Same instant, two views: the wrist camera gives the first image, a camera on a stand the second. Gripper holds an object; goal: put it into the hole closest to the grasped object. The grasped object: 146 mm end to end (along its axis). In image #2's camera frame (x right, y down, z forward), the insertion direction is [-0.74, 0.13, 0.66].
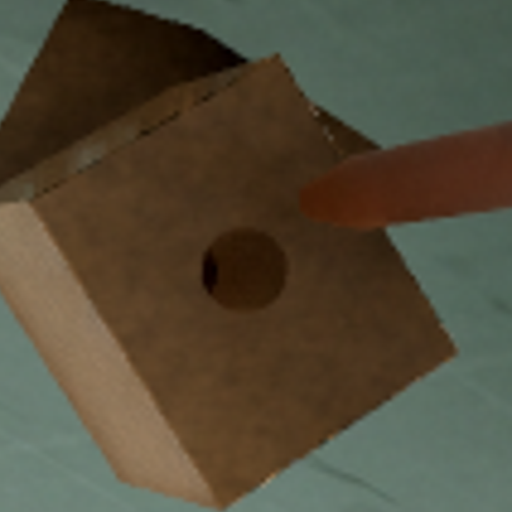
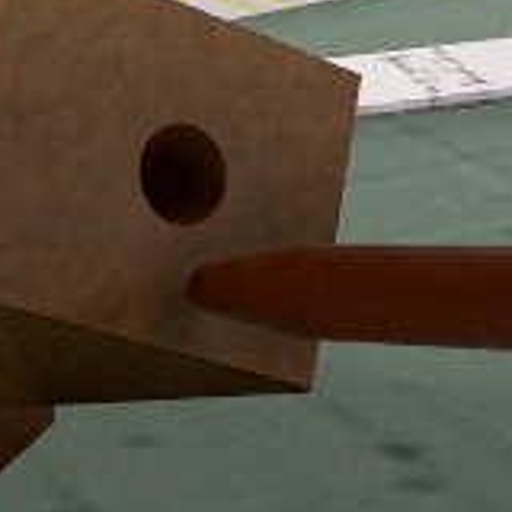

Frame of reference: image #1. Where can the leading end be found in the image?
(316, 201)
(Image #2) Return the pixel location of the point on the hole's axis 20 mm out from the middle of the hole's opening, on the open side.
(362, 146)
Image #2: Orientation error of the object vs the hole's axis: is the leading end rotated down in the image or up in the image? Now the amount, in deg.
up, 4.2°
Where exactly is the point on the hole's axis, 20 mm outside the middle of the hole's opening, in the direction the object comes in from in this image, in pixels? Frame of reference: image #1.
(300, 267)
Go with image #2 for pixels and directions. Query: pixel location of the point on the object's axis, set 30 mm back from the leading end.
(487, 295)
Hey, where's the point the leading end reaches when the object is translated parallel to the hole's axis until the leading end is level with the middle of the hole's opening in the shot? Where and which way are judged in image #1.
(310, 201)
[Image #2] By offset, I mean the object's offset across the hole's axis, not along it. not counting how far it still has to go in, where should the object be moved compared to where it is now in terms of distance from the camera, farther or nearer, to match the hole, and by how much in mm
farther, 0.8 mm
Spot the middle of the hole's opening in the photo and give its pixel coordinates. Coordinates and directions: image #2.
(183, 174)
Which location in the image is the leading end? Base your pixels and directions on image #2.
(207, 288)
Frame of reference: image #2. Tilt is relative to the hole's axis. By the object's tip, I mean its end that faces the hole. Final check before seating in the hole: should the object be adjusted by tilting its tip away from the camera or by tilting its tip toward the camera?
It should be adjusted by tilting its tip 2.2° toward the camera.
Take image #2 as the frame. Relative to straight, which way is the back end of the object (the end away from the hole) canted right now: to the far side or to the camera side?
Camera side
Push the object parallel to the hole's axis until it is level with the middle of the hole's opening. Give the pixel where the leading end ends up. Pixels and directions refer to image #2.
(187, 290)
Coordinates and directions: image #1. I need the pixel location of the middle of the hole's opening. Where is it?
(245, 270)
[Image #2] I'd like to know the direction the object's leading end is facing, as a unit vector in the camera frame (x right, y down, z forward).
[-0.72, 0.05, 0.69]
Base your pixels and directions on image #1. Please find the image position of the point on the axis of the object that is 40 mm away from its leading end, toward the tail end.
(483, 167)
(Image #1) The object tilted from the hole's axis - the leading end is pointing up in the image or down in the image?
down
